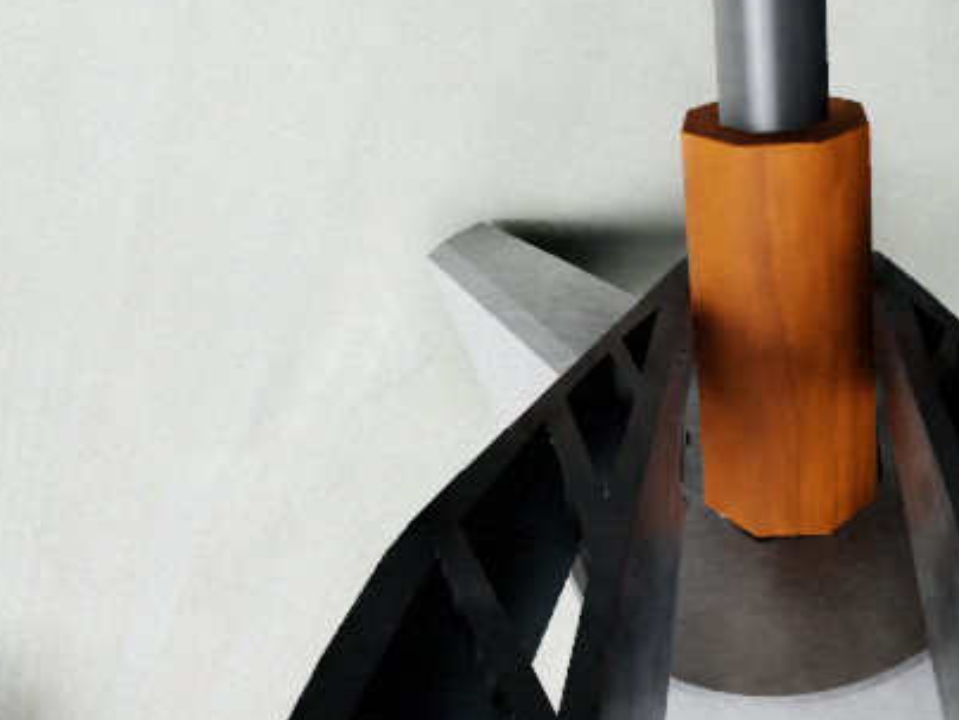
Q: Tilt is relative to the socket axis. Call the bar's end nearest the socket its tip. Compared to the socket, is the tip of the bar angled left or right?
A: Left.
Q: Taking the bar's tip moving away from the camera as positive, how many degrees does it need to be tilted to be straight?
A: 14°
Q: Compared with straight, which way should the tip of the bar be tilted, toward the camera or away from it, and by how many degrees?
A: Away from the camera, 14°
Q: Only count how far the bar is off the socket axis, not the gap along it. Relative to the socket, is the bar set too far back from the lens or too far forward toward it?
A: Too far forward toward the lens, 7 mm.
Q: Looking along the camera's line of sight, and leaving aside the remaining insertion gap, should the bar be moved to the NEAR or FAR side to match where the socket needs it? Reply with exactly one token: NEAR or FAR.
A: FAR
